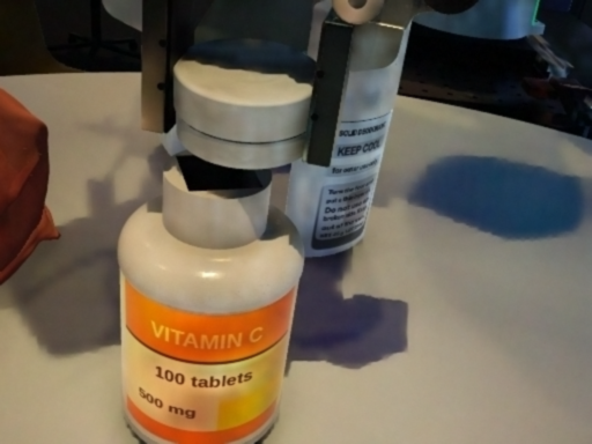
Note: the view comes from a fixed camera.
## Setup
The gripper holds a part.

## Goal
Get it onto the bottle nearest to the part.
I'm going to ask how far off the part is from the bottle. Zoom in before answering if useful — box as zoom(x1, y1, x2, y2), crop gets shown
zoom(120, 0, 430, 310)
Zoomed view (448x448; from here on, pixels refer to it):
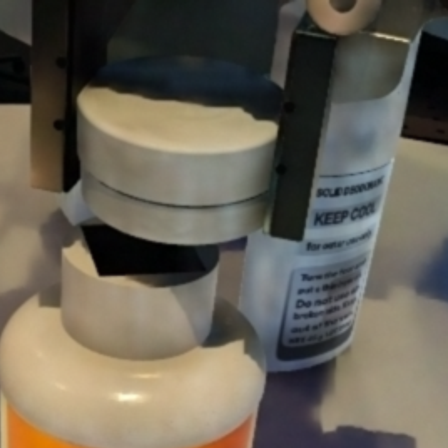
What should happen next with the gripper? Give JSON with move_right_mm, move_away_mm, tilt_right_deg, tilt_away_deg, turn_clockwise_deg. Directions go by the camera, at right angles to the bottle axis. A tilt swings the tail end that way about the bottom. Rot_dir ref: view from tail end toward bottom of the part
{"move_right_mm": -6.8, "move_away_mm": -1.1, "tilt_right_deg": 2, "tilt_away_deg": 6, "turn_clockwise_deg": 0}
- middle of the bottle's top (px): (141, 247)
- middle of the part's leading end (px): (181, 189)
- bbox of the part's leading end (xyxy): [80, 142, 279, 244]
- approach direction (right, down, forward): [-0.13, 0.84, 0.53]
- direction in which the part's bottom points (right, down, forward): [-0.10, 0.78, 0.61]
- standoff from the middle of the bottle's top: 13 mm
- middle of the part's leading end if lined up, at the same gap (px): (146, 188)
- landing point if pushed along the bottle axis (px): (176, 248)
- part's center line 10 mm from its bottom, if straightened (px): (186, 140)
